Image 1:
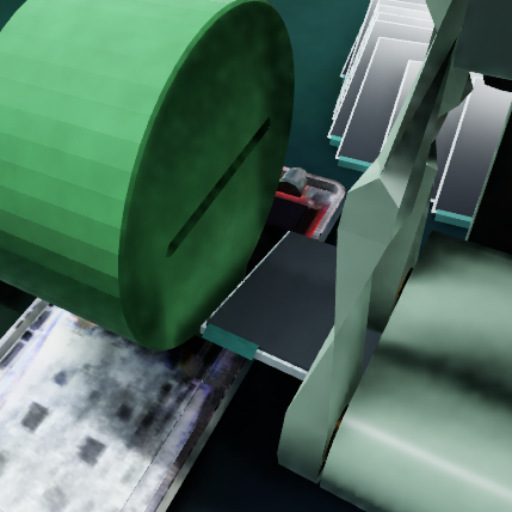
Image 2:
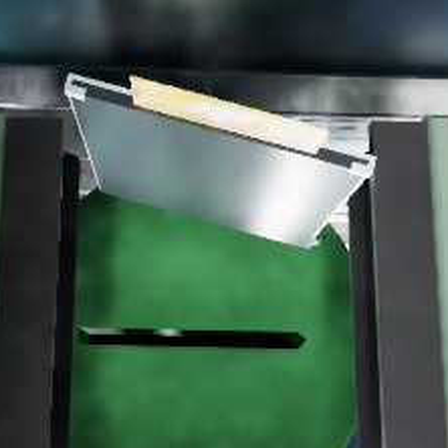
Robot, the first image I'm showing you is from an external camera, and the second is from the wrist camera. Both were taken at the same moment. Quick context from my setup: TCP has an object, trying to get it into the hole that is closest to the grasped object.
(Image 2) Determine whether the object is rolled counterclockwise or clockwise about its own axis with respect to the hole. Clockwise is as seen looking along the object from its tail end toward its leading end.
Clockwise
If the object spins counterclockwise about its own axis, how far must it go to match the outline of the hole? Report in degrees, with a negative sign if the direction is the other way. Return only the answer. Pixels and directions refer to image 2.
+14
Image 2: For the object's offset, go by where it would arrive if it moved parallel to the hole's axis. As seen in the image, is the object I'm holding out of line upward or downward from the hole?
upward
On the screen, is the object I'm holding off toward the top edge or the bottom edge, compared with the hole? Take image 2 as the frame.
top
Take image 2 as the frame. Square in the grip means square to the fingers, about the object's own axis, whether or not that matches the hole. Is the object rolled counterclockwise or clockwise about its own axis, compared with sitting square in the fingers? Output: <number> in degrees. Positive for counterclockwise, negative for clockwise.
-15
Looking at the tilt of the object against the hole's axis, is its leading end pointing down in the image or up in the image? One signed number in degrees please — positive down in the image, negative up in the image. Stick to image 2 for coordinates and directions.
+1
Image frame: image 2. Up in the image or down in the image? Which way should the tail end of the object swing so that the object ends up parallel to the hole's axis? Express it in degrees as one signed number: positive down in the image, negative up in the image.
+1
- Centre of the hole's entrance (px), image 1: (222, 183)
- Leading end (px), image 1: (245, 277)
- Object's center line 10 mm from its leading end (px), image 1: (288, 294)
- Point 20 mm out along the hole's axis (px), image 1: (317, 211)
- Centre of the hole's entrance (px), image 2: (192, 338)
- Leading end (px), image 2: (208, 216)
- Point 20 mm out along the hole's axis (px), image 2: (192, 332)
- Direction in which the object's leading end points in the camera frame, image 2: [-0.04, 0.24, 0.97]
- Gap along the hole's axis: 5.9 mm
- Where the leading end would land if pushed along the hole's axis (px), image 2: (208, 221)
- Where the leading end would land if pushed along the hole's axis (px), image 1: (221, 268)
